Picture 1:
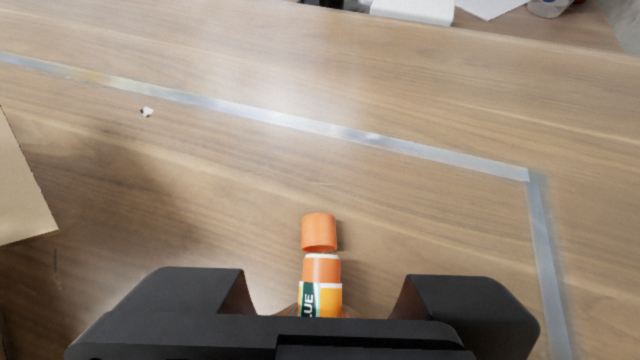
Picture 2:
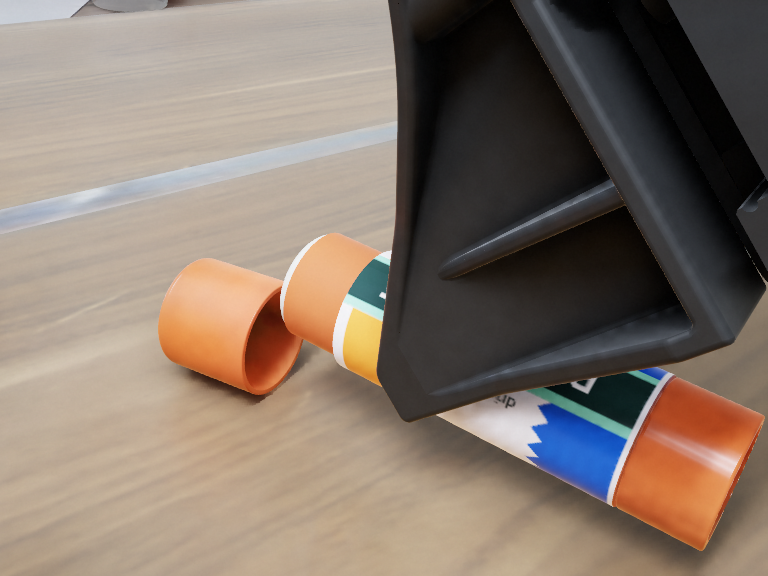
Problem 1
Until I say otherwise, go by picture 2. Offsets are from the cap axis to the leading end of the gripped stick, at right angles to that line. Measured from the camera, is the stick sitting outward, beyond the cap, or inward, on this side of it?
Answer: Inward
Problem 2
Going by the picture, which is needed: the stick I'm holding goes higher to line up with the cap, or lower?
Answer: lower
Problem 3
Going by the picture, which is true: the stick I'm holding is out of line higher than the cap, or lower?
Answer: higher
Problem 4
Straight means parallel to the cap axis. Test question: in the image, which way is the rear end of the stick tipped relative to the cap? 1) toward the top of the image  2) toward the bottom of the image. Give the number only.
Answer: 2
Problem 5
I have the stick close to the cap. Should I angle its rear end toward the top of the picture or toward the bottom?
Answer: Top
